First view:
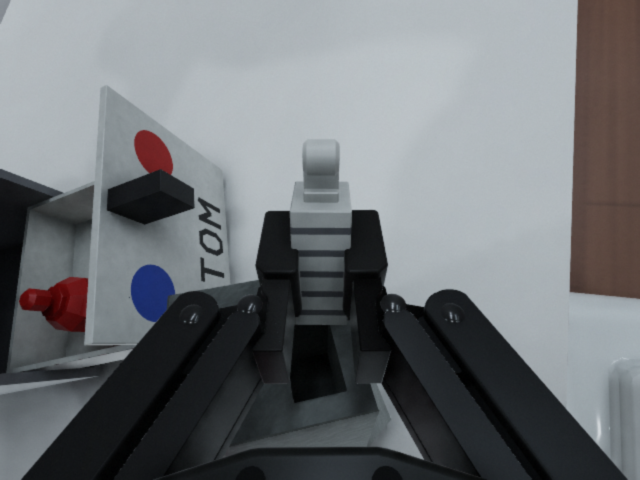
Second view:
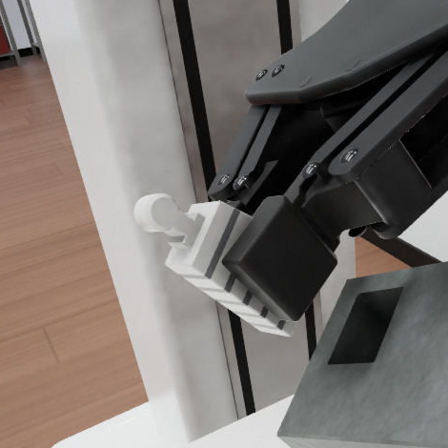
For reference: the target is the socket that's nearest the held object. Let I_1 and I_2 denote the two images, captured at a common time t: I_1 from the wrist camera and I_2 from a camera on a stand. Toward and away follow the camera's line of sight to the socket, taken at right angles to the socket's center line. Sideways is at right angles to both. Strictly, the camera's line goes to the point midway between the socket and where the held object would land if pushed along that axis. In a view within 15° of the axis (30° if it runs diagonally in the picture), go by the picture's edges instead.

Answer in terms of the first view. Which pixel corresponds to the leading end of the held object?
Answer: (321, 295)
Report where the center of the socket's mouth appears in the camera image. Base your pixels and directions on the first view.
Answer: (312, 357)
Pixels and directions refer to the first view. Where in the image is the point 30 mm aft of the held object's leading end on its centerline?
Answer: (321, 185)
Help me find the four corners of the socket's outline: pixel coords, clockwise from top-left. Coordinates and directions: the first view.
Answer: (281, 327), (327, 318), (347, 391), (293, 403)
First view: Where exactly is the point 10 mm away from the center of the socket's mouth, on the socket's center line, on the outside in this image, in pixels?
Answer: (311, 340)
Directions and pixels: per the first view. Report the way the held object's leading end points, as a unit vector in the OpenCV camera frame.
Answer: [0.00, 0.83, 0.55]
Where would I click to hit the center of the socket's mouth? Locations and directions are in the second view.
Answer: (365, 325)
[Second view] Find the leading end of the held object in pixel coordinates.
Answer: (292, 293)
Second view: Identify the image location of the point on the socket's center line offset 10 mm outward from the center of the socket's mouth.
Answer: (342, 299)
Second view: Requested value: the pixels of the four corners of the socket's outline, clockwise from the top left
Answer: (358, 293), (404, 286), (374, 362), (326, 364)
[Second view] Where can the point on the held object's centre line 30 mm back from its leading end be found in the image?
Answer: (182, 228)
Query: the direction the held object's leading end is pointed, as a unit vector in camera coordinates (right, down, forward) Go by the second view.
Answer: [0.73, 0.40, 0.55]
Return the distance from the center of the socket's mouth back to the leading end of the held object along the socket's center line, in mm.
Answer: 20.4 mm
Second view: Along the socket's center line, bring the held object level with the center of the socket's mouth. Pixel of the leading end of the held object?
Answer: (344, 347)
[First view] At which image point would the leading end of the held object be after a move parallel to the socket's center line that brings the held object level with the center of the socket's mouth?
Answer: (321, 334)
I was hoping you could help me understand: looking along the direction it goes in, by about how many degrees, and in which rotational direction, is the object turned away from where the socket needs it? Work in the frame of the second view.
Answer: 13° clockwise
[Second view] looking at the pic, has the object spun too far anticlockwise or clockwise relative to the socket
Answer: clockwise
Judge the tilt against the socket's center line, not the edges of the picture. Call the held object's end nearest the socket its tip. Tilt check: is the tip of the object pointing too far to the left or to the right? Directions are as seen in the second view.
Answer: right
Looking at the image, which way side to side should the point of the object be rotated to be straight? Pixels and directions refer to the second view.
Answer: Left
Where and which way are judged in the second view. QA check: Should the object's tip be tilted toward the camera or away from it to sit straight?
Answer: The tip should be tilted 6° toward the camera.
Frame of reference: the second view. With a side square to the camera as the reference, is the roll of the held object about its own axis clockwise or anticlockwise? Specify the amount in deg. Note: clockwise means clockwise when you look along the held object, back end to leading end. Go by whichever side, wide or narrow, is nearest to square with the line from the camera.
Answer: Anticlockwise, 14 degrees
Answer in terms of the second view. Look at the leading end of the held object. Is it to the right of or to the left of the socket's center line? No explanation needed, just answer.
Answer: Left
